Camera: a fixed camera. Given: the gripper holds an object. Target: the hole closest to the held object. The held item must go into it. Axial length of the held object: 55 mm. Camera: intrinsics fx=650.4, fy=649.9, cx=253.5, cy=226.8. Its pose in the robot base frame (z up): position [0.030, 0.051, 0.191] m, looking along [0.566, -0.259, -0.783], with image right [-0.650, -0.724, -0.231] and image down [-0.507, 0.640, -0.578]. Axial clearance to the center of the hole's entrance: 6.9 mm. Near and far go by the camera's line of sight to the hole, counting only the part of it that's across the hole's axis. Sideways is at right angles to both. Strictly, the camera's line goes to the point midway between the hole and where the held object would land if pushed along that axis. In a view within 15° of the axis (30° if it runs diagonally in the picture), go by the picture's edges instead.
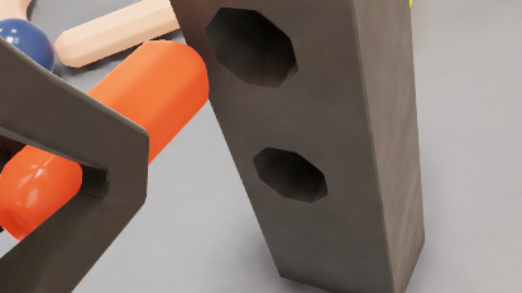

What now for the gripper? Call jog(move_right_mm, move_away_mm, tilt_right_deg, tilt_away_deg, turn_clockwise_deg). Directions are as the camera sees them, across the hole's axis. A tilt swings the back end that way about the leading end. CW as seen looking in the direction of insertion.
jog(9.7, -9.2, 7, 9, 0)
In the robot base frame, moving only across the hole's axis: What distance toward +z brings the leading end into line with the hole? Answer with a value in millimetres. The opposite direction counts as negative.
0.6
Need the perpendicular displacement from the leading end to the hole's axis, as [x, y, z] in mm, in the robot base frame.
[-12.5, -5.0, 0.6]
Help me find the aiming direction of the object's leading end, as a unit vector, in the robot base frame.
[0.37, -0.91, -0.19]
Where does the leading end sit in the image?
(185, 65)
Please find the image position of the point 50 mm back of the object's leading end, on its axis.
(36, 210)
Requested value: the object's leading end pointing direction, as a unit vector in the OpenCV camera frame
[0.46, -0.66, 0.60]
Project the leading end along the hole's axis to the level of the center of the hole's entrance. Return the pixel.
(200, 44)
